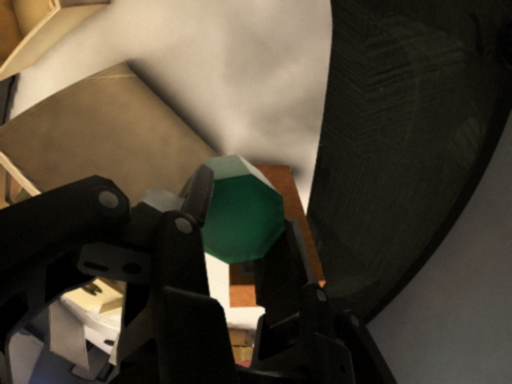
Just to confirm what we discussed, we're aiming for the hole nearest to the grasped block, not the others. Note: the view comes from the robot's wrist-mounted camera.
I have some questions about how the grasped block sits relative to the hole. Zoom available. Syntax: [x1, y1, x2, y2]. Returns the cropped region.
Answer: [60, 74, 370, 384]
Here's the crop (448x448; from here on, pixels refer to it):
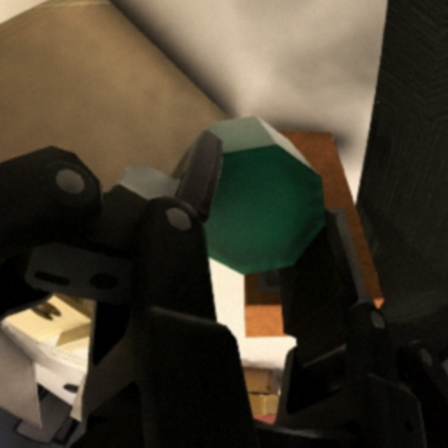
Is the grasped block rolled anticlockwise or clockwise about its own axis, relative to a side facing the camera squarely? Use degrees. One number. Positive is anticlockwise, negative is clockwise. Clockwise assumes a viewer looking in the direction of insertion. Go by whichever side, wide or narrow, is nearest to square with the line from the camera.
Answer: 4
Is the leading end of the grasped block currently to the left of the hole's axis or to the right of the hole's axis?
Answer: left
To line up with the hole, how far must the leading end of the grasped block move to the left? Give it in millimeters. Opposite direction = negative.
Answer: -18.9
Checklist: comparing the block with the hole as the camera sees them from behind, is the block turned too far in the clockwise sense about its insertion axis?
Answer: No
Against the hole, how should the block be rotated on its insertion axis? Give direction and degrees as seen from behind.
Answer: Clockwise 7°
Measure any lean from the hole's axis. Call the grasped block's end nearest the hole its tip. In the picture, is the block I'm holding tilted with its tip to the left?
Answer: No
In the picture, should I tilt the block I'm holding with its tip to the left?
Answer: Yes
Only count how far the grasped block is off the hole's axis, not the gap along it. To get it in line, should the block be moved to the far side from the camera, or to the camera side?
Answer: To the far side from the camera, 23.2 mm.
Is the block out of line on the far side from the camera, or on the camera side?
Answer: On the camera side, 23.2 mm.
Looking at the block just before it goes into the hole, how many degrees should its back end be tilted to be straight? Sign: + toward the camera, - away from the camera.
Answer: +17°
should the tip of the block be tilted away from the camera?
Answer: yes
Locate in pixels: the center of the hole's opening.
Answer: (306,245)
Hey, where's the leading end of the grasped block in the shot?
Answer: (258,237)
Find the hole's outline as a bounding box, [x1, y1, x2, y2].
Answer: [261, 212, 358, 286]
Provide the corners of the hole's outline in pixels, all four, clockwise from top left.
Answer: (261,212), (339,212), (358,282), (265,286)
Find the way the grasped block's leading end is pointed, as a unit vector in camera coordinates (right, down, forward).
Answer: [0.10, 0.93, 0.36]
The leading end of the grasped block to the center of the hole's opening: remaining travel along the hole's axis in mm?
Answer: 29.0 mm
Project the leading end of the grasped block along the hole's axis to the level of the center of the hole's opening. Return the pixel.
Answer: (256,282)
